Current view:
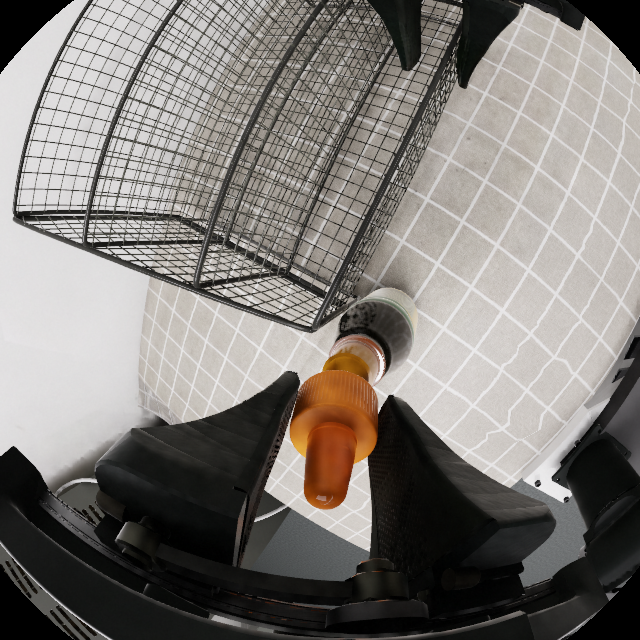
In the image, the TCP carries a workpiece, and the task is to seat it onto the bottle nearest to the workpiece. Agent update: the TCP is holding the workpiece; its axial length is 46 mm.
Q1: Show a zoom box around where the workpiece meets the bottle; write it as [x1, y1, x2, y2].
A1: [200, 300, 430, 530]
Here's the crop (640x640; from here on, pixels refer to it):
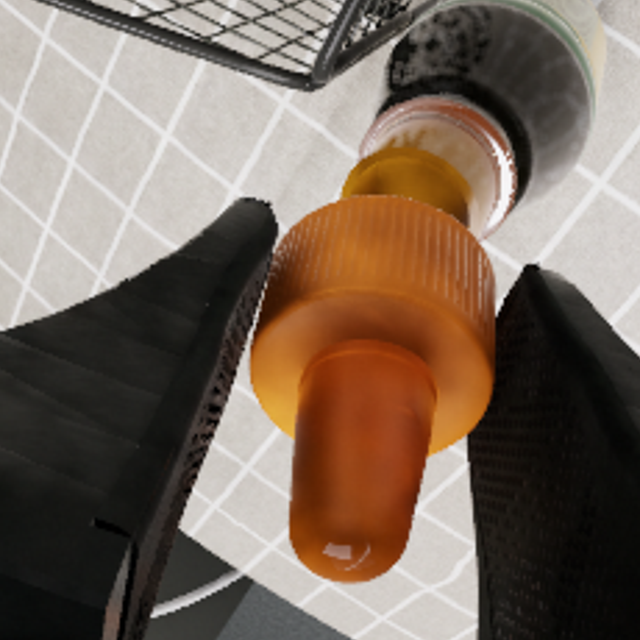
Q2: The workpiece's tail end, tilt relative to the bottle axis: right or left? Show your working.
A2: Leading end at [381, 292]
30 mm back along its center line: [358, 450]
If it were straight, that would be at [293, 421]
The difference has a component of 63.3 px right
At about 8.95 px/mm, that's 63.3 / 8.95 = 7.1 mm
Its tail end leans asin(7.1 / 30) = 14° that way, so its leading end points left
Final answer: right
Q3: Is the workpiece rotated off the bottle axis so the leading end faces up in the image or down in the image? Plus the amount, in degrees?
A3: up, 6 degrees
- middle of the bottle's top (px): [407, 216]
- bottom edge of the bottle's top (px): [404, 280]
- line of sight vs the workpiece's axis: 36 degrees
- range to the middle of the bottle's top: 13.3 cm
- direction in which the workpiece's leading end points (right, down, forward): [0.13, -0.32, 0.94]
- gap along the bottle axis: 26.7 mm
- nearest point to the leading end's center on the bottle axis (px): [353, 290]
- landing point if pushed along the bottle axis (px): [430, 216]
